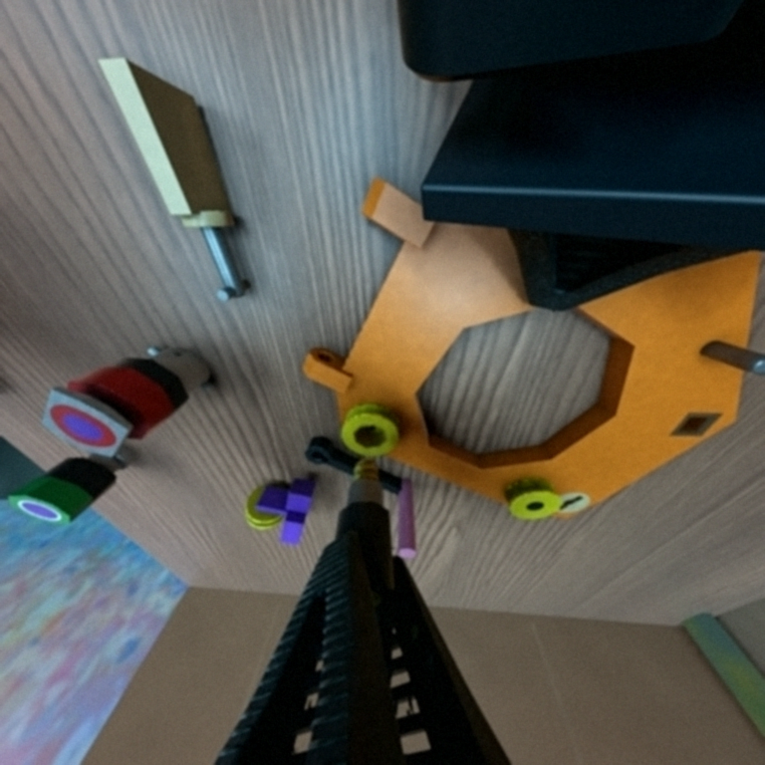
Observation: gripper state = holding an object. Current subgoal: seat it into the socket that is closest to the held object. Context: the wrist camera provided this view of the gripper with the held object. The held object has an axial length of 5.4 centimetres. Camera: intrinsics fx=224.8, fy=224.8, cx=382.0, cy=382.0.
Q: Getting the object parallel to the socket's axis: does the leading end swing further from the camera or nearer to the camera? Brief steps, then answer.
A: If it were straight, the object would be seen about 52° from end-on
It's seen about 47° from end-on
Its rear end leans 52 - 47 = 5° nearer to the camera, so its leading end points further from the camera
Final answer: nearer
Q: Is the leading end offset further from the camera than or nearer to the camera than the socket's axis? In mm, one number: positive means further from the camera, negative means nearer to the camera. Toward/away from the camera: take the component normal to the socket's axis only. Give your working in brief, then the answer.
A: Leading end at (366, 464), socket at (369, 437)
Gap along the axis ≈ 19.2 mm
Pushed straight in, it lands at (370, 437)
Its miss has a component of 0.1 px nearer to the camera
Scale that way ≈ 1.2 px/mm
Offset = 0.1 / 1.2 = 0.1 mm
Final answer: -0.1
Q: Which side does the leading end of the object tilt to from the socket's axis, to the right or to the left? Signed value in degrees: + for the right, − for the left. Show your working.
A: Leading end at (366, 464)
30 mm back along its center line: (364, 522)
If it were straight, that would be at (357, 525)
The difference has a component of 6.1 px to the right
At about 2.46 px/mm, that's 6.1 / 2.46 = 2.5 mm
Its rear end leans asin(2.5 / 30) = 5° that way, so its leading end points to the left
Final answer: -5
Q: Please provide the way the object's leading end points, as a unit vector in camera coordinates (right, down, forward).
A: [-0.03, -0.46, 0.89]
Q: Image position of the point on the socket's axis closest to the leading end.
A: (365, 464)
